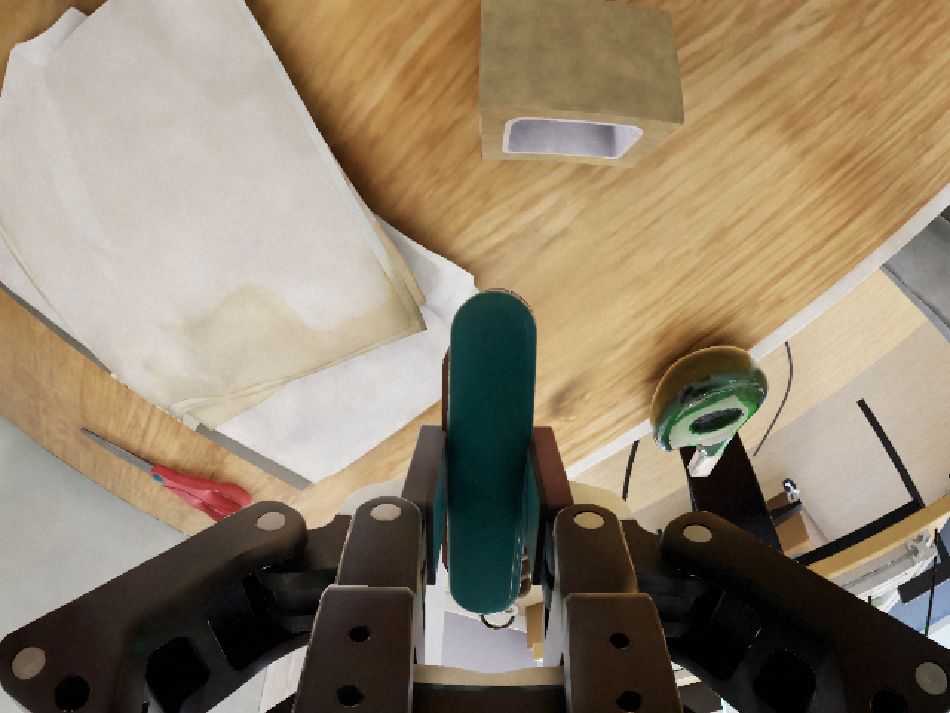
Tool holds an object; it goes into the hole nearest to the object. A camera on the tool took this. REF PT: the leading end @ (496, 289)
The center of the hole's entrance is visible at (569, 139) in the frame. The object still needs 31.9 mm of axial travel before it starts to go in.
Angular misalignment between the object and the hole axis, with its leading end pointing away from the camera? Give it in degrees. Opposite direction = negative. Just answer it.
-4
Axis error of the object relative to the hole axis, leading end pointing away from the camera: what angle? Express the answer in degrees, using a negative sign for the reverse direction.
-4
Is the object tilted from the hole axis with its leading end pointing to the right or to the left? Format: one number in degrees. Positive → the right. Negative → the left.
0
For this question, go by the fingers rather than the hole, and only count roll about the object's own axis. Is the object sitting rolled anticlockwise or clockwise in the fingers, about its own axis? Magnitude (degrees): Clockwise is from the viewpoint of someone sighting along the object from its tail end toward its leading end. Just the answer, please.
Anticlockwise, 5°
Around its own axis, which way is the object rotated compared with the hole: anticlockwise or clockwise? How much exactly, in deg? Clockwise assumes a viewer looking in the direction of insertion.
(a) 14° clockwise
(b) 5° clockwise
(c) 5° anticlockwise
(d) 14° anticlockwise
c
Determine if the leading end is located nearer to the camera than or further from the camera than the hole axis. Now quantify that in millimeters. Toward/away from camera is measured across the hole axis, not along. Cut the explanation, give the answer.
Further, 14.2 mm
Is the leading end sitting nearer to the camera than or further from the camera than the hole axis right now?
Further
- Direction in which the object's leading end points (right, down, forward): [0.01, -0.98, -0.19]
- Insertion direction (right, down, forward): [0.02, -0.99, -0.12]
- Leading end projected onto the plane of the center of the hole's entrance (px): (497, 158)
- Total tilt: 4°
